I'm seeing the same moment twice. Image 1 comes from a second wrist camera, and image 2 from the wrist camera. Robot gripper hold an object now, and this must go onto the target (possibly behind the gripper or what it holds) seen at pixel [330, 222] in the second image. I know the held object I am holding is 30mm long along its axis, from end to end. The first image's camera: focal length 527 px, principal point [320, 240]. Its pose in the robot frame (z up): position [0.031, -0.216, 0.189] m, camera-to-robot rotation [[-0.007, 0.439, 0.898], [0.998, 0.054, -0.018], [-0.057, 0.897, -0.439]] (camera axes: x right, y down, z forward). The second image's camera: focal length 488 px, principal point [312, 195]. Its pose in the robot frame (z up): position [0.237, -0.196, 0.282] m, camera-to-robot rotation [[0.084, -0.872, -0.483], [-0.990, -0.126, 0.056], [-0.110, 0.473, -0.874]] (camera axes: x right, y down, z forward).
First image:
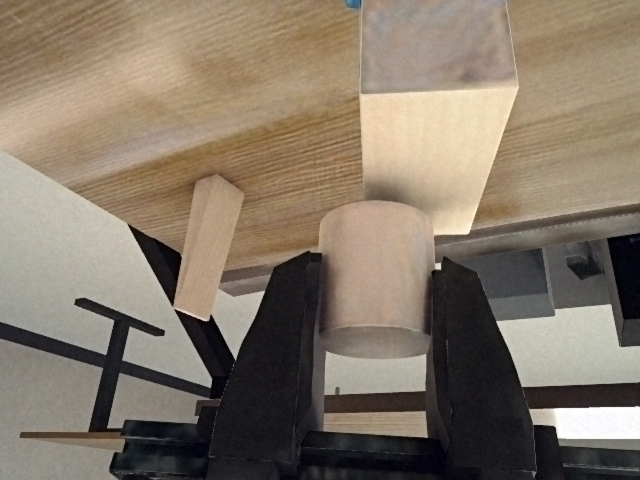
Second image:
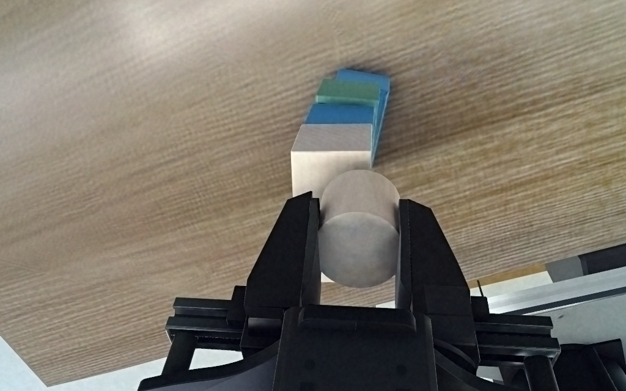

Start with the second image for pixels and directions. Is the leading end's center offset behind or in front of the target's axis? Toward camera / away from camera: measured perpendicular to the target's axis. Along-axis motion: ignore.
in front
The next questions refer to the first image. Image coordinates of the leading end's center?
[375, 228]
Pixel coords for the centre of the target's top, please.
[425, 178]
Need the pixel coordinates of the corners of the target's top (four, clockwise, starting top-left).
[358, 92], [520, 88], [469, 236], [364, 235]
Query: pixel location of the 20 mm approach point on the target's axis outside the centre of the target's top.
[427, 255]
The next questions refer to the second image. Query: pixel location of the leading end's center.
[360, 204]
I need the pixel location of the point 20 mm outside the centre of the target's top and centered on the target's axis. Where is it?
[326, 251]
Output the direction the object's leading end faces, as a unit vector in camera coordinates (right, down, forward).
[0.12, -0.47, 0.87]
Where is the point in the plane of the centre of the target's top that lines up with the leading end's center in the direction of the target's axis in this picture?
[361, 195]
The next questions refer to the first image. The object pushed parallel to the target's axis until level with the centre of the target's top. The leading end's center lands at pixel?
[376, 204]
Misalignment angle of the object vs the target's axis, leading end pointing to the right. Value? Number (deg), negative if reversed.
0
